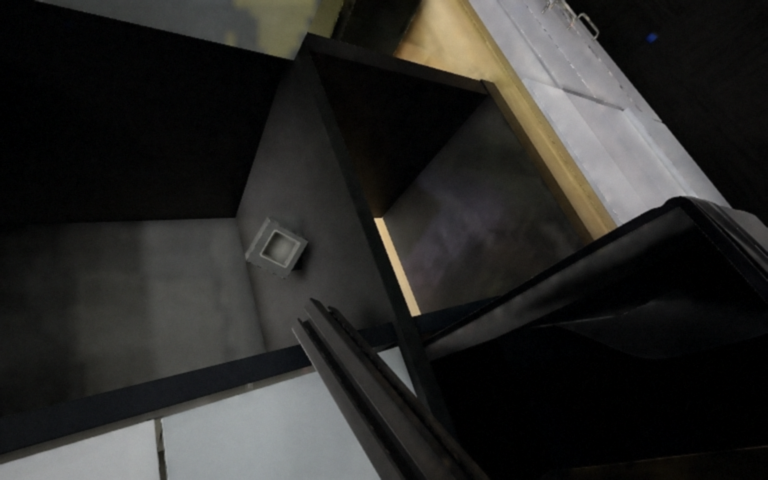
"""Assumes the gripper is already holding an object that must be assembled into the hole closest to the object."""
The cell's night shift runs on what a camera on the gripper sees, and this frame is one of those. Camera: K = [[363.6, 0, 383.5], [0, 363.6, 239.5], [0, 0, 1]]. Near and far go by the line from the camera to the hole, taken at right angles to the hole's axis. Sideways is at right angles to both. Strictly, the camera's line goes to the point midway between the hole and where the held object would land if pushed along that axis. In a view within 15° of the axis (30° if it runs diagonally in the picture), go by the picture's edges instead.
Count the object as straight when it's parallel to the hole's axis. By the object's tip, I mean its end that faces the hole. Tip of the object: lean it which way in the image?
Right

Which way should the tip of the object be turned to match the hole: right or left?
Right

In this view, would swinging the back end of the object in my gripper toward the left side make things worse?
No

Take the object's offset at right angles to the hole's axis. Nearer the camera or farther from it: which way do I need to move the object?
Nearer the camera.

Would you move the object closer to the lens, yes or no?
Yes

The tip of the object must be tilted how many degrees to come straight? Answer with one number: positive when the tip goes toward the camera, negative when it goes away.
-7°

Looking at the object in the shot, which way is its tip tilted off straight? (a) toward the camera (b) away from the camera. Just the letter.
a

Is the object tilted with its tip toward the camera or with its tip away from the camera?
It's tilted 7° with its tip toward the camera.
